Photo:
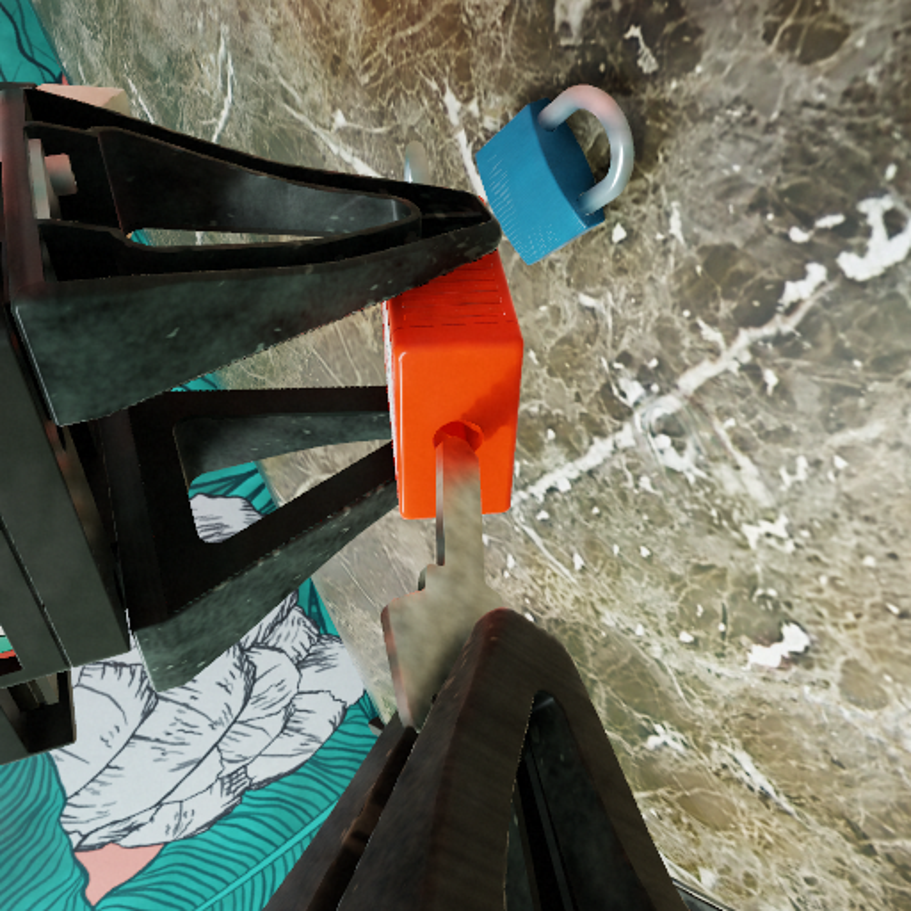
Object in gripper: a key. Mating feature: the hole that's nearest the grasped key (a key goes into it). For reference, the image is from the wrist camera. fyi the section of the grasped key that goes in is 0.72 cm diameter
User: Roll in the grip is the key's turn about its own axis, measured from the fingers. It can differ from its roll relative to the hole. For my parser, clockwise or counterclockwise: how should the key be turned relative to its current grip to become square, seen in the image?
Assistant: clockwise

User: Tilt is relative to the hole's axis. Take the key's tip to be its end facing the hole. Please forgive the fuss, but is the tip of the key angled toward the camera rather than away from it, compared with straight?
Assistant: No

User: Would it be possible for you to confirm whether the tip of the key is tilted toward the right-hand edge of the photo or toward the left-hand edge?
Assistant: It is tilted toward the right-hand edge.
